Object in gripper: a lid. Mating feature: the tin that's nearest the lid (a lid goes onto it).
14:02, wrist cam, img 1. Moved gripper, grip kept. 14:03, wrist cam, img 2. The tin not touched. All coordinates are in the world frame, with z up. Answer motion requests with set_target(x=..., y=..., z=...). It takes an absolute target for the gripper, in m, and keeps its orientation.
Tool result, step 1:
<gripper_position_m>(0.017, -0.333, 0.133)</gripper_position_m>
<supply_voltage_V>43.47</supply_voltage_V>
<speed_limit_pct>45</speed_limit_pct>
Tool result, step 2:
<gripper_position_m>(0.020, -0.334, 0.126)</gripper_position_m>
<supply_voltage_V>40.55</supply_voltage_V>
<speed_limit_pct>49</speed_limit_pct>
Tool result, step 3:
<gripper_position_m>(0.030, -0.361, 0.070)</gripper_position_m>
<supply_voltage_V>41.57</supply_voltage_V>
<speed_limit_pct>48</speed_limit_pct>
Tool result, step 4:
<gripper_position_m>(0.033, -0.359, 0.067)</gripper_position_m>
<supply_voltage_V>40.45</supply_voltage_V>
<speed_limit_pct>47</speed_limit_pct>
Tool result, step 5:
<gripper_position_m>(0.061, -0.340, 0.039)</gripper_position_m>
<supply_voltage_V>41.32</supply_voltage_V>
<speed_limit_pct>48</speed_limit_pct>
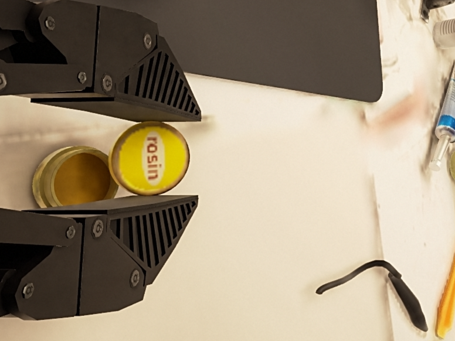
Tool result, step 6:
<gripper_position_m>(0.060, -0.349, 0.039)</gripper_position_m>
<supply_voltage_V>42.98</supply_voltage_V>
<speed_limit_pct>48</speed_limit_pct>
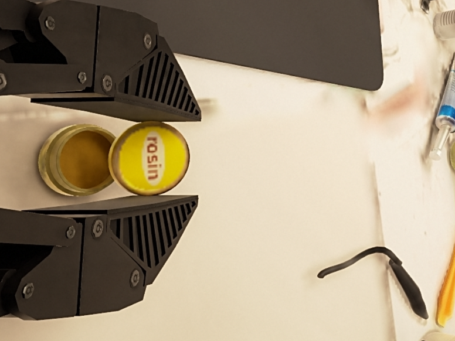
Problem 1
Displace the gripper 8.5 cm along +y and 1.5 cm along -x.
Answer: set_target(x=0.045, y=-0.264, z=0.039)
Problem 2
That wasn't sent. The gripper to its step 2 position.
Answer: set_target(x=0.020, y=-0.334, z=0.126)
